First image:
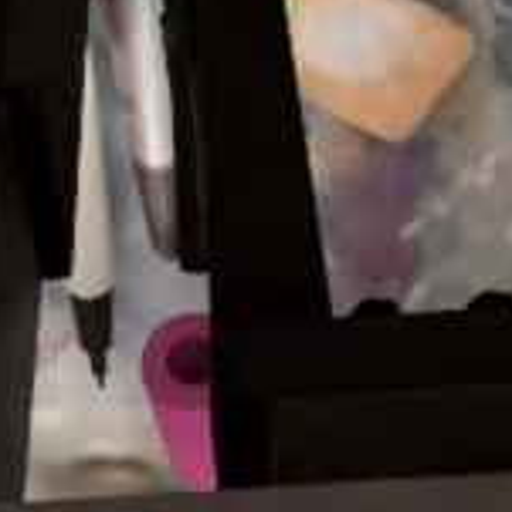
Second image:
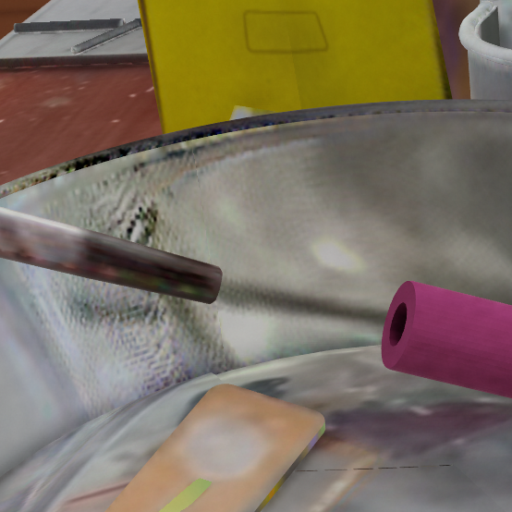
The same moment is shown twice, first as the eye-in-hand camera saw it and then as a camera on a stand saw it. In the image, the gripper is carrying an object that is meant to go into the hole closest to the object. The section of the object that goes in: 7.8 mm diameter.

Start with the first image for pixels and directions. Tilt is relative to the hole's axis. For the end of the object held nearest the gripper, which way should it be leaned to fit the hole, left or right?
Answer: left
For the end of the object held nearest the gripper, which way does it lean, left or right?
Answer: right
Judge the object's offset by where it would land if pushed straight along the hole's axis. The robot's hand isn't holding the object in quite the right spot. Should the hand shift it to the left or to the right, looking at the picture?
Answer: It should shift it to the left.
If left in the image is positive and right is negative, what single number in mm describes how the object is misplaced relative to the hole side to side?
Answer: -2 mm
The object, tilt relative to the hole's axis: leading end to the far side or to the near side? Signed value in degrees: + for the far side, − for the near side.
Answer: 0
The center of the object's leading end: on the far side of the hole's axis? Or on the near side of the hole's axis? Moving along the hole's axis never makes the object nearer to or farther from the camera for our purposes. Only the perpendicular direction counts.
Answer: far side
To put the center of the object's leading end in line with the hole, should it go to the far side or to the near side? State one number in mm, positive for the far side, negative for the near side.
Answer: -1
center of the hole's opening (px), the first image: x=191, y=359
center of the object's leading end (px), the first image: x=175, y=243
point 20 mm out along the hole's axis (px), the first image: x=176, y=301
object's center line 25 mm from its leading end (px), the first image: x=161, y=148
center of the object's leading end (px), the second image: x=218, y=286
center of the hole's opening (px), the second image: x=398, y=324
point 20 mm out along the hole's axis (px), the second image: x=296, y=299
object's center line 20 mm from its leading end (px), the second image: x=112, y=260
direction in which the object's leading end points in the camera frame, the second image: [0.97, 0.23, 0.11]
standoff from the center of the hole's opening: 34 mm
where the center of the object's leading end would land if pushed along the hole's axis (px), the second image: x=393, y=328
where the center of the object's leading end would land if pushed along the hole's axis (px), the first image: x=202, y=348
